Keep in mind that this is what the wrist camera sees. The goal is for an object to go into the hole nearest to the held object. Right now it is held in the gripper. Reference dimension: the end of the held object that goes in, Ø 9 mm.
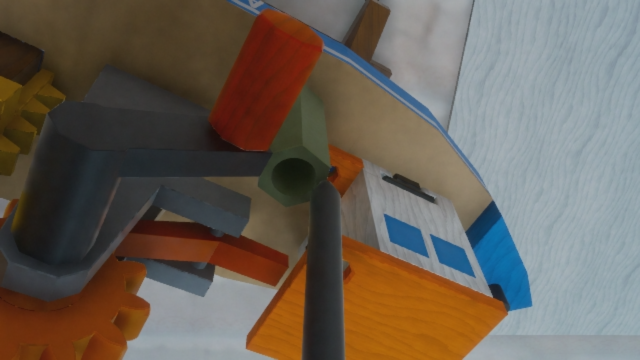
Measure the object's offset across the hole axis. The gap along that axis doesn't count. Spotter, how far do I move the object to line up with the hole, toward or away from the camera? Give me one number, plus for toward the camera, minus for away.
+2.4 mm
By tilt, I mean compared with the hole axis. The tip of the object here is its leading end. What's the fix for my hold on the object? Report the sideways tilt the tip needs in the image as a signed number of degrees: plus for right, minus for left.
-3°
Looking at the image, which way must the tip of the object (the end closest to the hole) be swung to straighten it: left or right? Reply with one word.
left
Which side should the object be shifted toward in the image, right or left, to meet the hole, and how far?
Left, 9.5 mm
